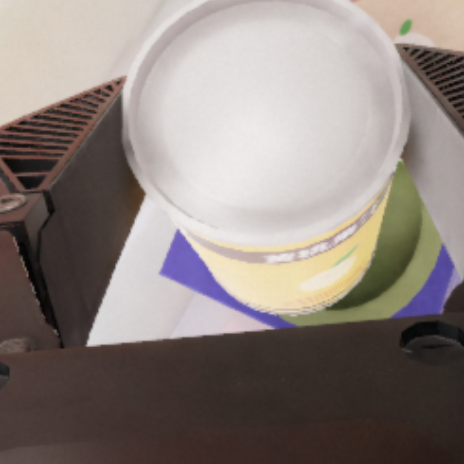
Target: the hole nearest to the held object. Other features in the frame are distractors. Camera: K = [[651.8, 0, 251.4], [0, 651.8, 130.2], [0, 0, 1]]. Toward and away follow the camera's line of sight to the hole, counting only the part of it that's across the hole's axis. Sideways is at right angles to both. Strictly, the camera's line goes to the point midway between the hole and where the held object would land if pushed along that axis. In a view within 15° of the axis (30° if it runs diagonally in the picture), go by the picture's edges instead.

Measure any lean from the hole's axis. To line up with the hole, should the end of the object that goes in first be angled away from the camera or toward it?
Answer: toward
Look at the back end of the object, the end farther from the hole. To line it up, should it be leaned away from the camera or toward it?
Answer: Away
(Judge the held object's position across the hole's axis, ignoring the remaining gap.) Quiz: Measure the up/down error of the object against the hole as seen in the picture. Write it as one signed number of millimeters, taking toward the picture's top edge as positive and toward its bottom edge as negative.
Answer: -8.7 mm
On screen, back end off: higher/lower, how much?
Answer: Higher, 13.8°
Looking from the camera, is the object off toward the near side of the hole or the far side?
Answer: Far side
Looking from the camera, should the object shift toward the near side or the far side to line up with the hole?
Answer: Near side
